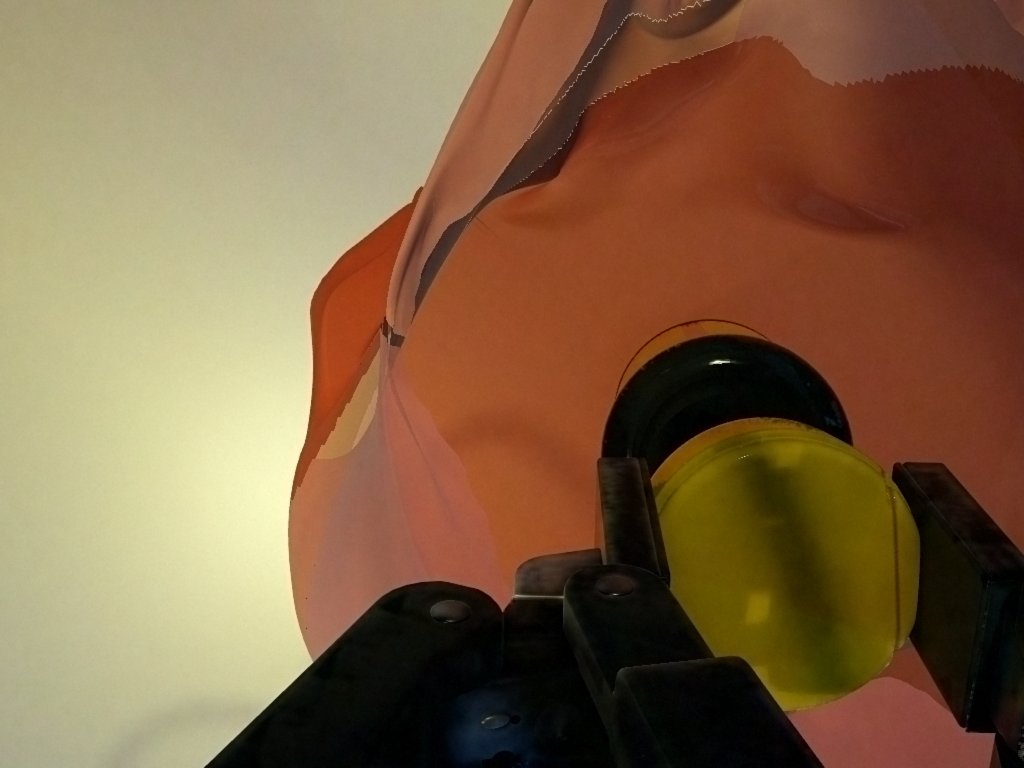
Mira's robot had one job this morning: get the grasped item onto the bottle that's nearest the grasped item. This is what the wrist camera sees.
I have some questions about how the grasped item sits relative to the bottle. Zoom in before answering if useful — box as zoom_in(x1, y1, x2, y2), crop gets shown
zoom_in(574, 290, 1024, 740)
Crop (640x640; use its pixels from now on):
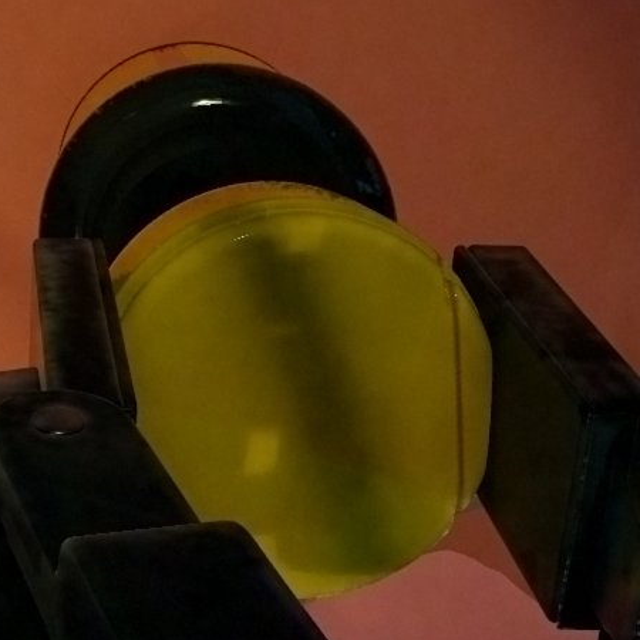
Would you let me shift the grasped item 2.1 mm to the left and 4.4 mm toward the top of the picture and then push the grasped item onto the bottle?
No. Swing the grasped item's tail end 6 deg to the left and 2 deg toward the top of the picture, pivoting on its leading end. Then make that move, and guide it straight on.
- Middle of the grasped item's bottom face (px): [265, 363]
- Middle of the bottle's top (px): [229, 277]
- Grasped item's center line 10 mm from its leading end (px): [285, 391]
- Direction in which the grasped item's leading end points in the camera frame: [0.02, -0.14, 0.99]
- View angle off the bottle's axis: 11 deg
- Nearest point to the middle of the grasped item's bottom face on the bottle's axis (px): [246, 322]
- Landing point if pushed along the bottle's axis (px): [246, 313]
